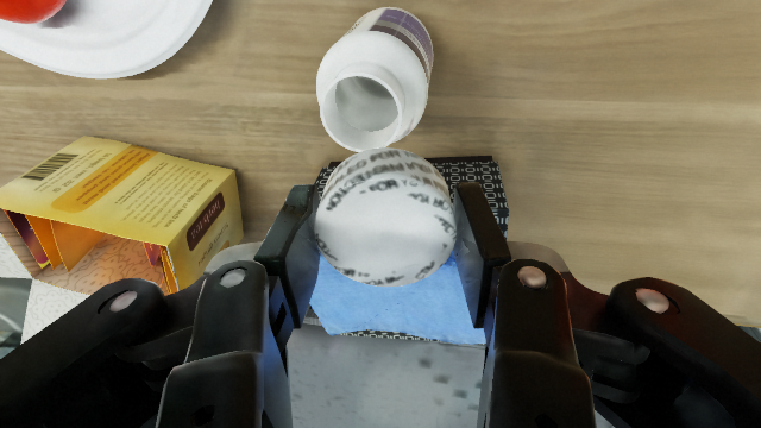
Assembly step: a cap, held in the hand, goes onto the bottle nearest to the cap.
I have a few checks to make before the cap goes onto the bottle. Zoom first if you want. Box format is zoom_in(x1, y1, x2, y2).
zoom_in(270, 10, 540, 280)
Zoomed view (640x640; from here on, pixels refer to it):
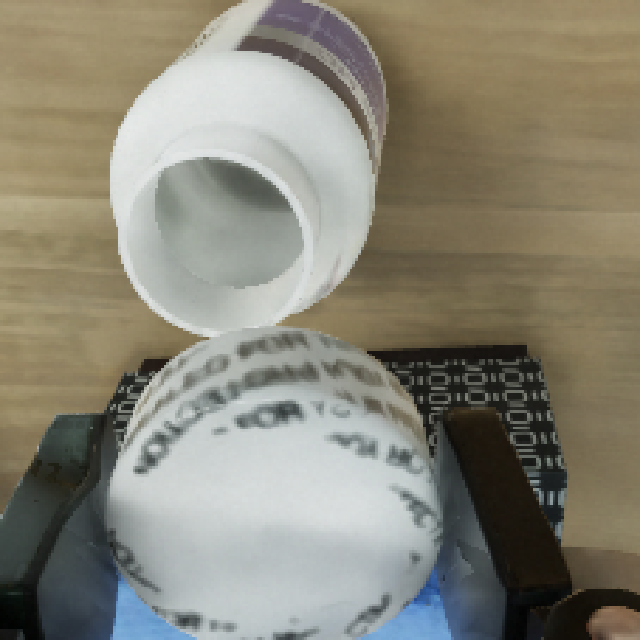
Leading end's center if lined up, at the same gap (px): [156, 366]
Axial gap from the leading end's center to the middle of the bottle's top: 35.4 mm
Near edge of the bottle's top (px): [244, 154]
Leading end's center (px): [278, 455]
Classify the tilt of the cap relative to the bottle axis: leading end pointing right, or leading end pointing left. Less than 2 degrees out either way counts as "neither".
Left
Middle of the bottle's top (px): [214, 250]
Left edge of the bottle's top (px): [119, 213]
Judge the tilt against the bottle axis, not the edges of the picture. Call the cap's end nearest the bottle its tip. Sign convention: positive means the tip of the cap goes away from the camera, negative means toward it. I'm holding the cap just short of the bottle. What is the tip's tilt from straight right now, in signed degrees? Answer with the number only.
4
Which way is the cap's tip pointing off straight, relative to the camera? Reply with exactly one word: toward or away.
away
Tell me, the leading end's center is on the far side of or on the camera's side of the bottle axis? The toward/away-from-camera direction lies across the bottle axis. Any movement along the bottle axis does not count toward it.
Far side
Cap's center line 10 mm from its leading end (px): [277, 503]
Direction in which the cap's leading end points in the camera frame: [0.02, -0.60, 0.80]
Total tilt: 8 degrees
